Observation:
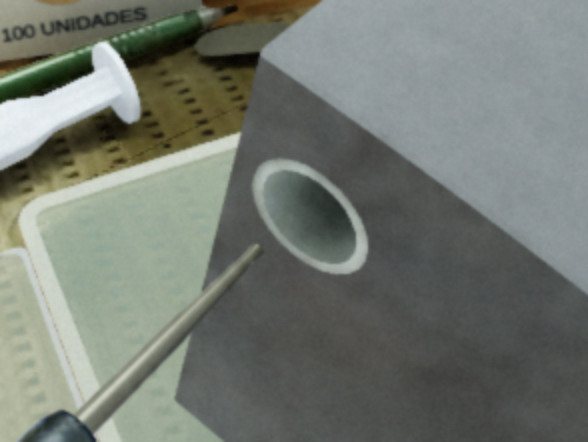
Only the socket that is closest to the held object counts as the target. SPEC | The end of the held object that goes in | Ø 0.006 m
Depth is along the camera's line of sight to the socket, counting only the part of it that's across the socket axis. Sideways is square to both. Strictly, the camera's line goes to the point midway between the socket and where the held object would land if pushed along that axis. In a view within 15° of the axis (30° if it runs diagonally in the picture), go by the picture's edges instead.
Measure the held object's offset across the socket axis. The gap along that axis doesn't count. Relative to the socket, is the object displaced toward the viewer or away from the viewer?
Away from the viewer
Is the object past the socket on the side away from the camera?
Yes
